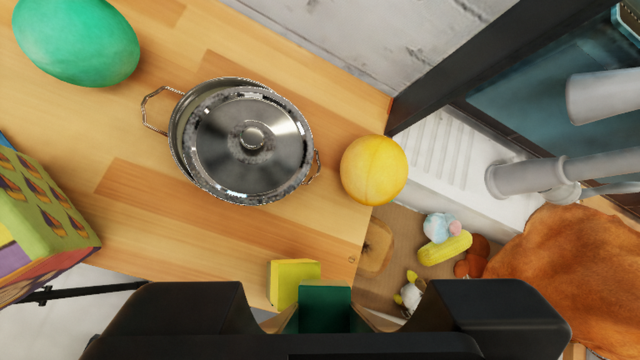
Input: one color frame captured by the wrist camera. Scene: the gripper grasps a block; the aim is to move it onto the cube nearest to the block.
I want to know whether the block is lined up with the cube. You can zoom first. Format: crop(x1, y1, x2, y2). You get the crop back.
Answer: crop(250, 220, 390, 360)
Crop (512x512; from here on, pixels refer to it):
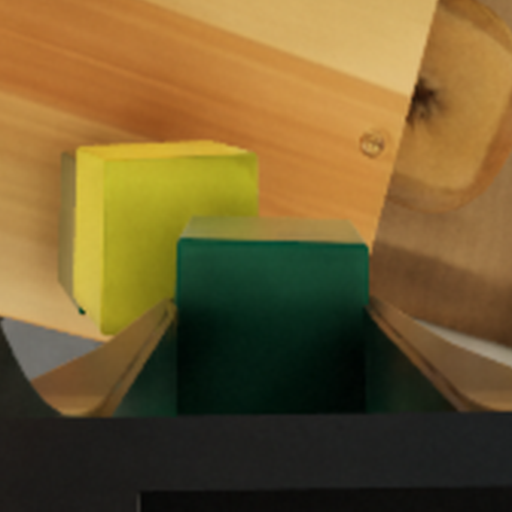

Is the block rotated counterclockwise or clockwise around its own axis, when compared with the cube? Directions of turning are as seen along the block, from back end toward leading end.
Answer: Clockwise

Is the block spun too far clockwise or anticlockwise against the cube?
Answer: clockwise

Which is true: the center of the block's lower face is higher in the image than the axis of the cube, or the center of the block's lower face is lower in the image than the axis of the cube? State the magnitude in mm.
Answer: Lower, 9.7 mm

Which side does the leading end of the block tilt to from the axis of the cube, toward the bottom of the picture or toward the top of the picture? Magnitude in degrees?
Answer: Down, 3°

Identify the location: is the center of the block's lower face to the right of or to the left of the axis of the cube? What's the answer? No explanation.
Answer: Right

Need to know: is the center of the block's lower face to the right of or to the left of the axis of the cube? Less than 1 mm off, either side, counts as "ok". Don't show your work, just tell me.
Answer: Right

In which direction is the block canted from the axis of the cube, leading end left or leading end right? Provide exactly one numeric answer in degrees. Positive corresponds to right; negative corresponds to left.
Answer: 20

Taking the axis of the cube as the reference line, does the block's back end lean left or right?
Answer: Left

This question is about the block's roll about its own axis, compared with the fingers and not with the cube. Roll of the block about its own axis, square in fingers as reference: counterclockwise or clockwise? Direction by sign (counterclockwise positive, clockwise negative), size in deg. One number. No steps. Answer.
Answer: -2

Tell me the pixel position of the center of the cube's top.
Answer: (183, 241)

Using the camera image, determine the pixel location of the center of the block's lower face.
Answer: (269, 303)

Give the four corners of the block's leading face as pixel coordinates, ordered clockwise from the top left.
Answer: (190, 214), (351, 218), (351, 397), (183, 392)

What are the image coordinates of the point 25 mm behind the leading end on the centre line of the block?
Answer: (270, 339)

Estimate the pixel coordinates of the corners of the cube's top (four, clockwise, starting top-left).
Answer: (104, 160), (259, 152), (261, 320), (100, 338)

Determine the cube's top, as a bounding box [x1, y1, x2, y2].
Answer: [100, 152, 261, 338]

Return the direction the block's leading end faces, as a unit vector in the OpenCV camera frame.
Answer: [0.00, 0.24, 0.97]

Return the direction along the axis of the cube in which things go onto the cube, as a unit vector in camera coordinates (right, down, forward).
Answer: [-0.34, 0.18, 0.92]

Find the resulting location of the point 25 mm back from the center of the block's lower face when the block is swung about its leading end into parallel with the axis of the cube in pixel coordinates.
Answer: (327, 345)

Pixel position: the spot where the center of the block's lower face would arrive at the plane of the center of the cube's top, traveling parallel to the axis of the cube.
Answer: (252, 291)

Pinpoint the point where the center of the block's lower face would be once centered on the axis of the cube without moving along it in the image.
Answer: (197, 251)
